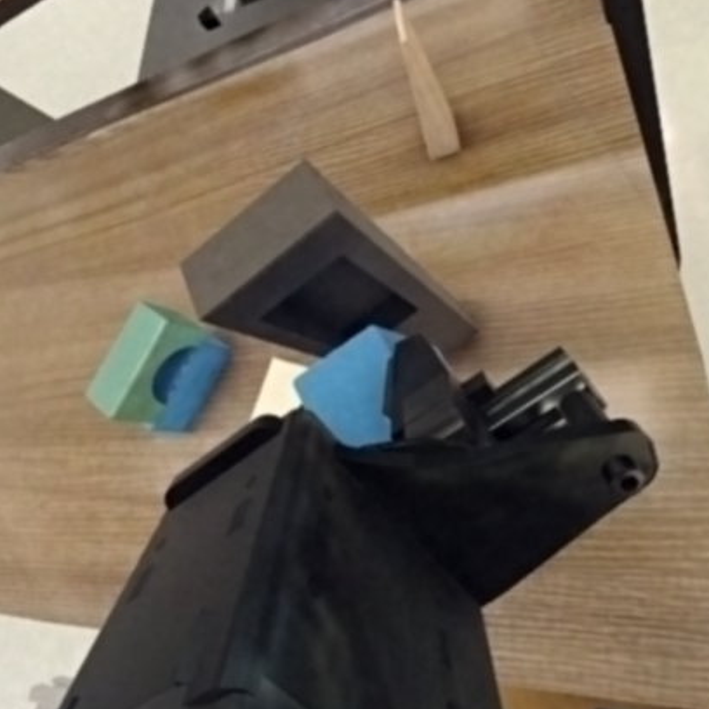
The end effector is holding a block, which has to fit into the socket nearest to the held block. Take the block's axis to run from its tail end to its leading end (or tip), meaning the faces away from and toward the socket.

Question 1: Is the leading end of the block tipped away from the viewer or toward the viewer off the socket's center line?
Toward
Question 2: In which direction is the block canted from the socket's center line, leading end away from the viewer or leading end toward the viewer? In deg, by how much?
6° toward
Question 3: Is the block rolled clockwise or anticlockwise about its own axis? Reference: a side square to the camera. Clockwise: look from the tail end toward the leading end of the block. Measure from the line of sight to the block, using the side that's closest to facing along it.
Anticlockwise
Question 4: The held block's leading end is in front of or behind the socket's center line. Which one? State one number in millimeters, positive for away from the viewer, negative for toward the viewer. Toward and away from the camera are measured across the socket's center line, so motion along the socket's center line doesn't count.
+0.1
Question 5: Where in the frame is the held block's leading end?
[374, 360]
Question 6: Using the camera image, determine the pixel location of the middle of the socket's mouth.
[350, 313]
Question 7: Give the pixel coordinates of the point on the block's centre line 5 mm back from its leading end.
[381, 373]
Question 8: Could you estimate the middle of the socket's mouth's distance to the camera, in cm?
17.1 cm
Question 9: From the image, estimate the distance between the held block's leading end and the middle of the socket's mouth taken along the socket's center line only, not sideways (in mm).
19.4
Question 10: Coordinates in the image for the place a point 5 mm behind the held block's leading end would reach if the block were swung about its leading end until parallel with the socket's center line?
[381, 372]
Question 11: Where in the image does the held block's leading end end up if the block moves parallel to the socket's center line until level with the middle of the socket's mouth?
[349, 314]
